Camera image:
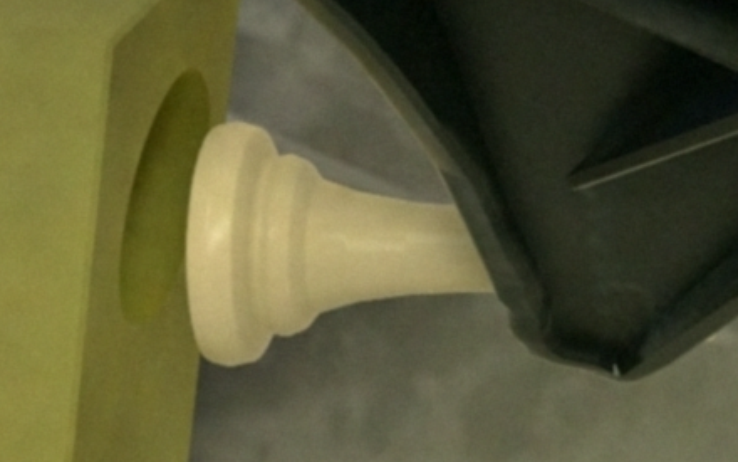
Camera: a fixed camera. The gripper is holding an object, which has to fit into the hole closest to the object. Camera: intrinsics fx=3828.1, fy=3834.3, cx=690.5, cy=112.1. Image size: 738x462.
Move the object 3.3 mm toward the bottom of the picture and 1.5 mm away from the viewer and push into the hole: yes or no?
No. That move goes the wrong way. Swing the object's rear end 11° toward the bottom of the picture, pivoting on its leading end. Move the object 3.3 mm toward the top of the picture and 1.5 mm away from the viewer. Then guide it straight in.
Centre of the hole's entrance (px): [165, 198]
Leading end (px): [213, 243]
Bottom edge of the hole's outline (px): [135, 329]
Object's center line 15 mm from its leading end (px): [358, 246]
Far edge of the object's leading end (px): [240, 248]
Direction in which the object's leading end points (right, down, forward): [-0.99, -0.02, 0.11]

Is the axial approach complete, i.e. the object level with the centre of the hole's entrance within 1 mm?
No
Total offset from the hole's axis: 3.6 mm
